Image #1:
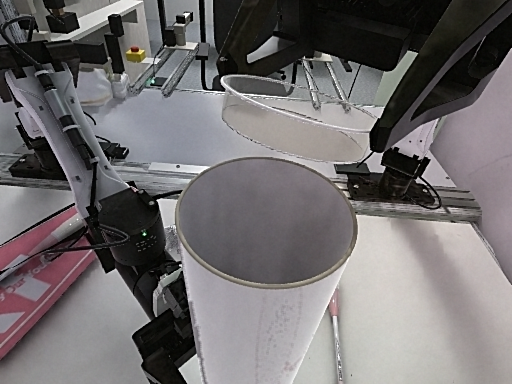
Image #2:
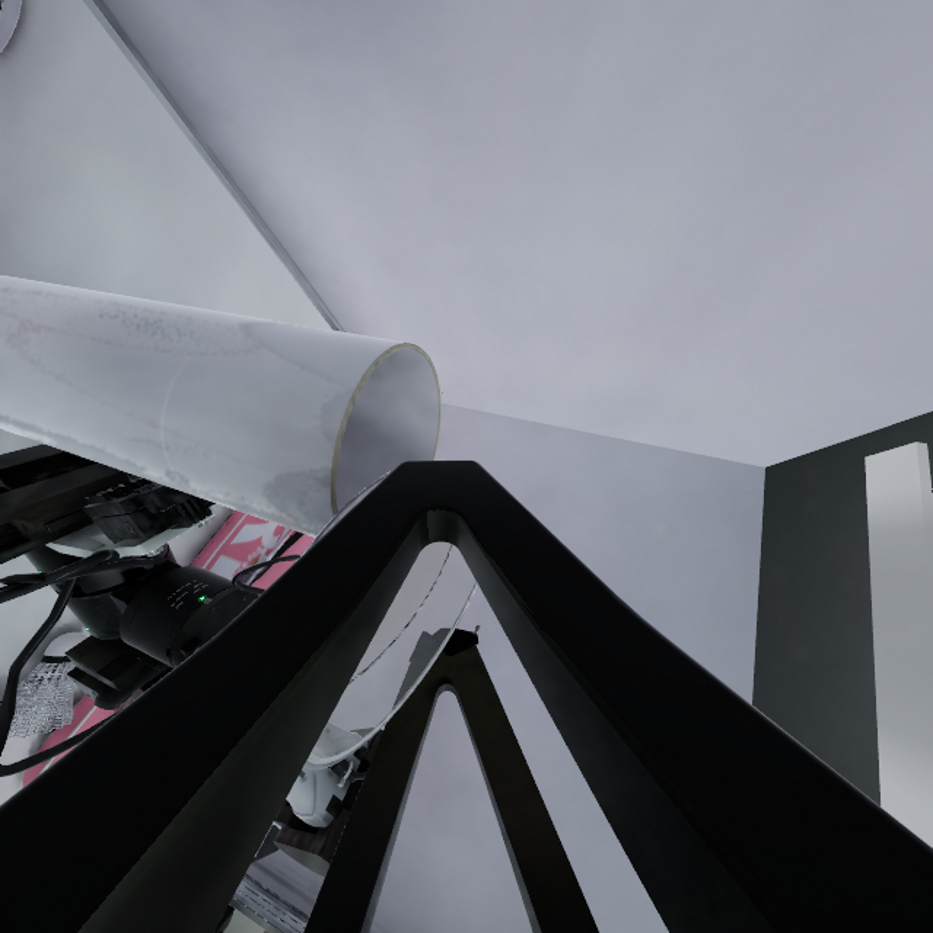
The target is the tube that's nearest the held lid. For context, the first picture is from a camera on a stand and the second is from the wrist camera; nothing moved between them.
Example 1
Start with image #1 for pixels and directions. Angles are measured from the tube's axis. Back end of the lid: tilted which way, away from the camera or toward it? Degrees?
Away from the camera, 13°

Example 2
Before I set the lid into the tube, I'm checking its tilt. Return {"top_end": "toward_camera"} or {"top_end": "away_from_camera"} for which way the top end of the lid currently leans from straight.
{"top_end": "away_from_camera"}

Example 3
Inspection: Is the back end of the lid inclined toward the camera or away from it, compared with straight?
The back end is inclined 13° away from the camera.

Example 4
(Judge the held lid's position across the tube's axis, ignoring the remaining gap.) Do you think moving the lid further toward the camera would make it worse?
No

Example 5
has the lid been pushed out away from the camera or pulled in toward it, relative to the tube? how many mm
pushed out away from the camera, 34.8 mm

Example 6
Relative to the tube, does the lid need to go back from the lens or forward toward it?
Forward toward the lens, 34.8 mm.

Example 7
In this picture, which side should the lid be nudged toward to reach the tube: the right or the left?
It should be nudged toward the left.

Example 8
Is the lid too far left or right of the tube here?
right

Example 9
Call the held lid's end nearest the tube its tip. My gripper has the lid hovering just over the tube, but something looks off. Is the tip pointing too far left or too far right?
Too far left.

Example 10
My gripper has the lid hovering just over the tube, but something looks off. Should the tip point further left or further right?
Further right.

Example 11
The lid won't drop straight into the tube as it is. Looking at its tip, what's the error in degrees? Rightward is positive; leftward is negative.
-8°
